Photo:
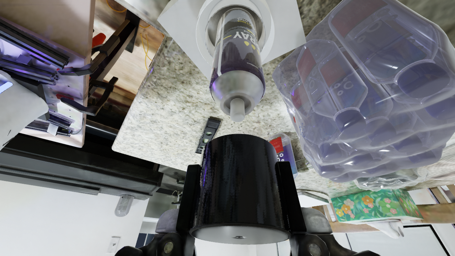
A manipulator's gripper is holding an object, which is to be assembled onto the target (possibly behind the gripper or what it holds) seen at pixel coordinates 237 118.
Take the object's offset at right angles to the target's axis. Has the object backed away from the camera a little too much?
Yes
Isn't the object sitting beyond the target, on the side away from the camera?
Yes
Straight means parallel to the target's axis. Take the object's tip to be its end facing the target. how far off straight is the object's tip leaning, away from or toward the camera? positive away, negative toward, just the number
+6°
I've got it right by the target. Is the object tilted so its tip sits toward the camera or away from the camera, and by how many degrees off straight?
Tip away from the camera, 6°
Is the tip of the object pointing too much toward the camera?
No
